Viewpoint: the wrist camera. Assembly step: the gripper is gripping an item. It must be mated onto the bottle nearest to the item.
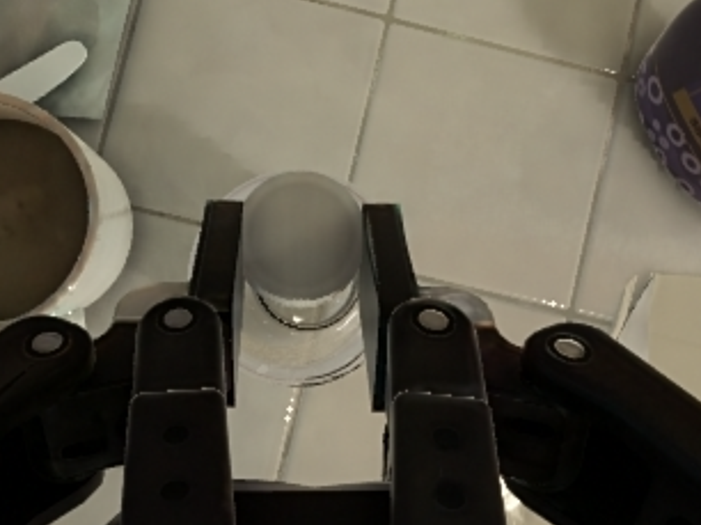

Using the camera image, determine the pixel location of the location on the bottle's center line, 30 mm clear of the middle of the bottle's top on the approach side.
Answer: (319, 275)

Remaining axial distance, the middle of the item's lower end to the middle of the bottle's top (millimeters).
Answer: Unclear from nearly end-on: roughly 18 to 40 mm. A side view would help.

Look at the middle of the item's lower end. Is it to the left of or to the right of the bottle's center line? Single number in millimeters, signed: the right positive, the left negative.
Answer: -4.0

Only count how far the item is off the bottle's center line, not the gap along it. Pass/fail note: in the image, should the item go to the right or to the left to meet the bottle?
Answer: To the right

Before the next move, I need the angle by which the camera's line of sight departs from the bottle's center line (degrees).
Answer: 3.8

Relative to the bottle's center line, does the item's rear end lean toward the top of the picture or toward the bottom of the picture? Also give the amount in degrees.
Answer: 6.0 deg up

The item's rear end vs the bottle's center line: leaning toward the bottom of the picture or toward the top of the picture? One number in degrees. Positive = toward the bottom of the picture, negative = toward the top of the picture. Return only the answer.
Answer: -6.0

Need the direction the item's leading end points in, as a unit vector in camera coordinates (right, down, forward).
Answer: [-0.03, 0.17, 0.99]

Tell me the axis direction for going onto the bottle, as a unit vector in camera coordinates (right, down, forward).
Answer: [-0.05, 0.06, 1.00]

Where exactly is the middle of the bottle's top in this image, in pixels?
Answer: (309, 275)

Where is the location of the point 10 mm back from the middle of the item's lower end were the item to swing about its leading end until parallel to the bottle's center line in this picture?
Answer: (301, 241)

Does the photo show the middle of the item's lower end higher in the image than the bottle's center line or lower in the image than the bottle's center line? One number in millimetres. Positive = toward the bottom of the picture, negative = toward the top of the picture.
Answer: -6.3

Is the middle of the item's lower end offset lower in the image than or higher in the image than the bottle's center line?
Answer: Higher

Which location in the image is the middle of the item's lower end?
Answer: (298, 244)
